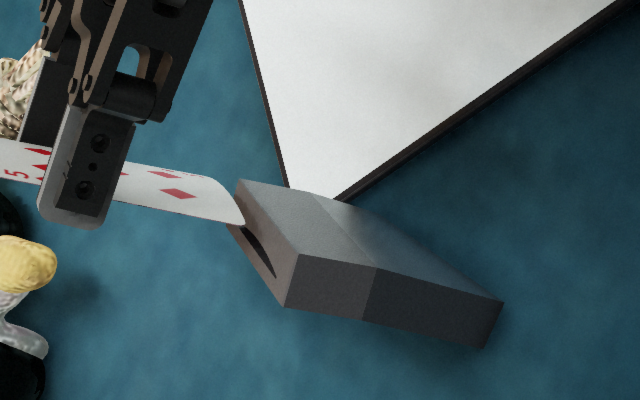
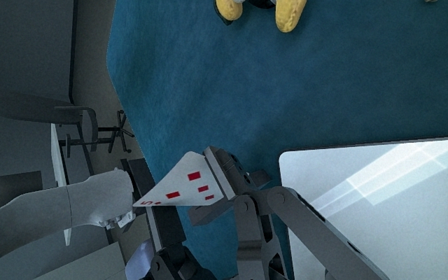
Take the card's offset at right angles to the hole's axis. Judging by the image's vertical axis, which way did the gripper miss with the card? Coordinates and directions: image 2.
Up
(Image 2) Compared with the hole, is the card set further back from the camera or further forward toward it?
Further forward
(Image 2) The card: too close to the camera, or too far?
Too close
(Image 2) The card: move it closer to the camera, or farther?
Farther
